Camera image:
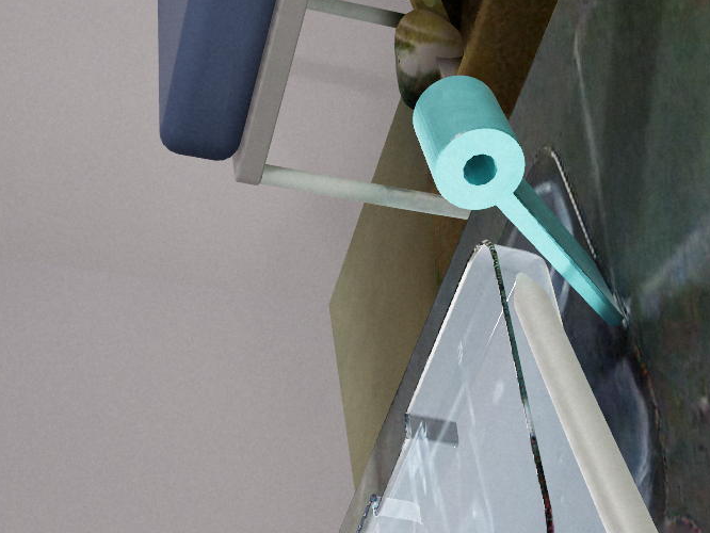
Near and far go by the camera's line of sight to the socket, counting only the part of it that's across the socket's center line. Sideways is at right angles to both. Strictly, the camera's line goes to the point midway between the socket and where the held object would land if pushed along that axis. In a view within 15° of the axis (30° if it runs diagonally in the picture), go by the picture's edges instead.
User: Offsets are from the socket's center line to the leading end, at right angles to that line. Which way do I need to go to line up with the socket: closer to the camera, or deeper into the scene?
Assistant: Deeper into the scene.

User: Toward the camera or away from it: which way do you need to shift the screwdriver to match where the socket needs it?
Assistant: Away

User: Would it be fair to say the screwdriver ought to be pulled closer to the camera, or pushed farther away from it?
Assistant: pushed

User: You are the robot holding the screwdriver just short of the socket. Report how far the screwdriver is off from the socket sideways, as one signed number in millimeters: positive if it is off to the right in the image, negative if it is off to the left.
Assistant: -1.1 mm

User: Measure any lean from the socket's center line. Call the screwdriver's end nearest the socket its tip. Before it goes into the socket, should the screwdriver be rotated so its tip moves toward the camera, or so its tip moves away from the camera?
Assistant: It should be rotated so its tip moves toward the camera.
